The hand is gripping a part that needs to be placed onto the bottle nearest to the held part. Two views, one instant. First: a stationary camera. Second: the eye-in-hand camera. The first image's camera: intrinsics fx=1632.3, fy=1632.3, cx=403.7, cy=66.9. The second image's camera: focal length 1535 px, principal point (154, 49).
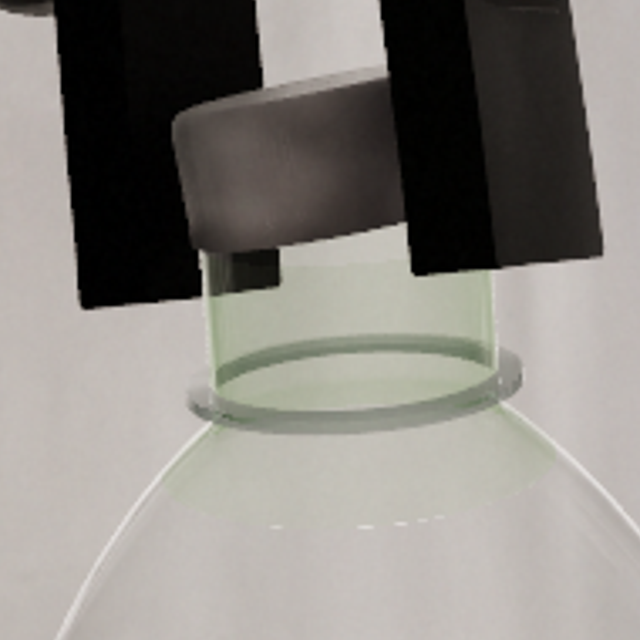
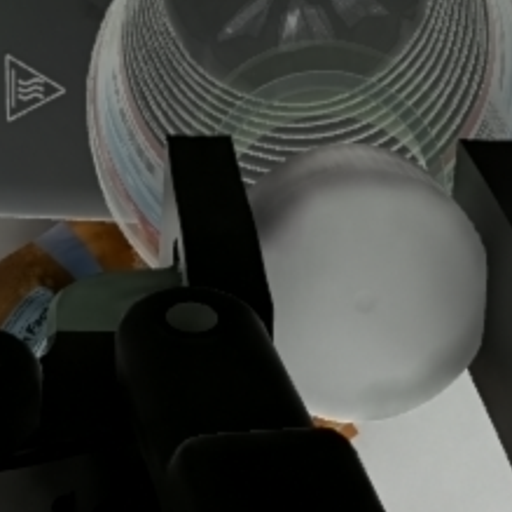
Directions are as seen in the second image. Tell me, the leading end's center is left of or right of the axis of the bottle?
Right
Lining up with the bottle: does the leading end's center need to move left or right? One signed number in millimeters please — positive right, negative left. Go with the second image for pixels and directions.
-1
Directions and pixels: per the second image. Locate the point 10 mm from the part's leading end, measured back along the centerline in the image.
(362, 298)
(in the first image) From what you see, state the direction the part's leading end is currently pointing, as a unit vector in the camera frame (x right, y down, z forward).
[0.19, 0.98, 0.05]
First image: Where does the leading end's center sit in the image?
(349, 211)
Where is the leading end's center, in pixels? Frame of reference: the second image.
(344, 267)
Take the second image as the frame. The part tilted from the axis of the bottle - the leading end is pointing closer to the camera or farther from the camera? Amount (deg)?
2° farther
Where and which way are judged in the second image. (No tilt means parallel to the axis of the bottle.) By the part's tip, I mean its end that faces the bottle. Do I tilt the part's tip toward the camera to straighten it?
Yes.
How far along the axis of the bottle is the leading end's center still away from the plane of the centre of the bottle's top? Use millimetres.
12 mm
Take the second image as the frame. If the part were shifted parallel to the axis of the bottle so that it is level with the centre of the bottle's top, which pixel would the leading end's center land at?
(339, 229)
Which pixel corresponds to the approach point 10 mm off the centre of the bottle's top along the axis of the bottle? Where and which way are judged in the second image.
(326, 220)
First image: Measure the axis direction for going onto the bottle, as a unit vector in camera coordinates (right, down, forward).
[0.05, 1.00, 0.07]
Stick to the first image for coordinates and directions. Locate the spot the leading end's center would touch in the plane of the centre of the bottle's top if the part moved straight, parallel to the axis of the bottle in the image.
(357, 354)
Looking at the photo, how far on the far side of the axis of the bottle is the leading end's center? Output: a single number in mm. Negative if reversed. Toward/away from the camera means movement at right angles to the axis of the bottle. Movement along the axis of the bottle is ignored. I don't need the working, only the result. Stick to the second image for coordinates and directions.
5
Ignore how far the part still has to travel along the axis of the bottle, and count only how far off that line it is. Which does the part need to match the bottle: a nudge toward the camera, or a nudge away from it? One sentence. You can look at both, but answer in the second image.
It needs a nudge toward the camera.
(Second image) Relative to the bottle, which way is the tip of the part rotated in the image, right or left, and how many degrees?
Left, 8 degrees
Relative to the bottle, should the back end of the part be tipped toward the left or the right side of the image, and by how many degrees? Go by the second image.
Toward the left side, 8 degrees
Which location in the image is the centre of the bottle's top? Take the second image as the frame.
(323, 192)
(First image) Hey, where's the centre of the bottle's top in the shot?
(354, 369)
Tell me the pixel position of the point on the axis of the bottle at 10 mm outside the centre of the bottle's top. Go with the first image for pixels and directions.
(347, 249)
